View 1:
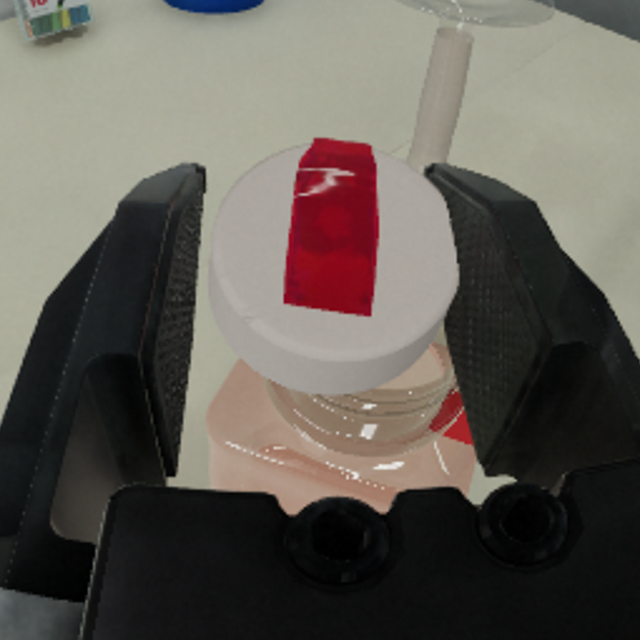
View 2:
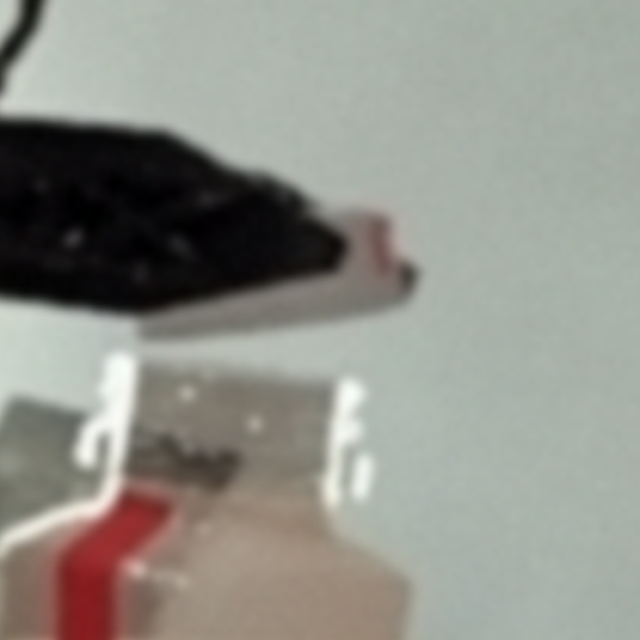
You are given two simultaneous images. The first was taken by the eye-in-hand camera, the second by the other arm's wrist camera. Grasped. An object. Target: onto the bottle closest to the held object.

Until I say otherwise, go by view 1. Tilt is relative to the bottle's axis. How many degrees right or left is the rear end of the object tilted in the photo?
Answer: 3° right.

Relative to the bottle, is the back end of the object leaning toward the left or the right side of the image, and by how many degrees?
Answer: Toward the right side, 3 degrees

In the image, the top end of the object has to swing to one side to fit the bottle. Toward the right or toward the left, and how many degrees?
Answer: Toward the left, 3°

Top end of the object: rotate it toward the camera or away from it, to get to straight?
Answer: Away

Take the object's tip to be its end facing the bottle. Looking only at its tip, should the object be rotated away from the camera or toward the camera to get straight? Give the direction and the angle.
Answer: Toward the camera, 17°

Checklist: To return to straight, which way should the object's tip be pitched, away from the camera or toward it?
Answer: The tip should be pitched 17° toward the camera.

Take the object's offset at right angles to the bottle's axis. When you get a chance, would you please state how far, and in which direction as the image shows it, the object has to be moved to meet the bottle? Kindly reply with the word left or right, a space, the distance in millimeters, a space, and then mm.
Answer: right 10.3 mm

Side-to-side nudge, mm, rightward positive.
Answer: 10.3 mm

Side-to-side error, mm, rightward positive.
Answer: -10.3 mm
